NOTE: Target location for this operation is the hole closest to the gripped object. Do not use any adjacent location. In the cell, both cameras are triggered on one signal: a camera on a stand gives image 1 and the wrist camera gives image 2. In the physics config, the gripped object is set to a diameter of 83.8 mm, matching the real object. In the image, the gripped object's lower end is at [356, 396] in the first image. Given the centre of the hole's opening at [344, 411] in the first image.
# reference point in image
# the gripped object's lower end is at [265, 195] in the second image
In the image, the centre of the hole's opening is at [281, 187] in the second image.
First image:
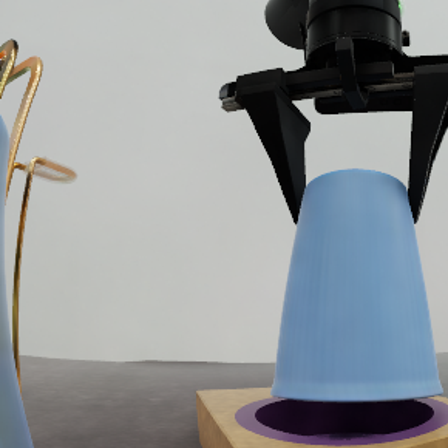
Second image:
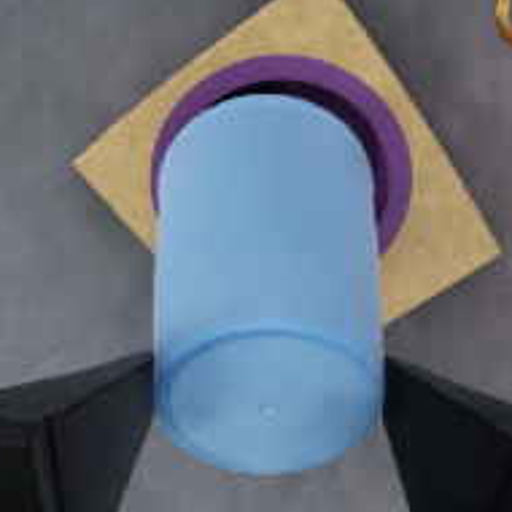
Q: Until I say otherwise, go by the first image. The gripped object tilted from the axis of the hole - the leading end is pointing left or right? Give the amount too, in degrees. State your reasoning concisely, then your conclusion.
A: Leading end at [356, 396]
50 mm back along its center line: [355, 295]
If it were straight, that would be at [355, 294]
The difference has a component of 1.0 px right
At about 2.02 px/mm, that's 1.0 / 2.02 = 0.5 mm
Its rear end leans asin(0.5 / 50) = 1° that way, so its leading end points left
Final answer: Left, 1°

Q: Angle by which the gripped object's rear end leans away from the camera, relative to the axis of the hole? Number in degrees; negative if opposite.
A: 8

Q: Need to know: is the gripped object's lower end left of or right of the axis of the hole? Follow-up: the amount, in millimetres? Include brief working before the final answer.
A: Leading end at [356, 396], hole at [344, 411]
Gap along the axis ≈ 7.9 mm
Pushed straight in, it lands at [357, 411]
Its miss has a component of 12.8 px right
Scale that way ≈ 2.04 px/mm
Offset = 12.8 / 2.04 = 6.3 mm
Final answer: Right, 6.3 mm

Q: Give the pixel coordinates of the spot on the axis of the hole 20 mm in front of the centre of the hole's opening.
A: [343, 372]

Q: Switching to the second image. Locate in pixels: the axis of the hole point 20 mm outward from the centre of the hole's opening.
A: [282, 205]

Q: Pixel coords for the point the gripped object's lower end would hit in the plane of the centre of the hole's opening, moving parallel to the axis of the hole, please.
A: [266, 188]
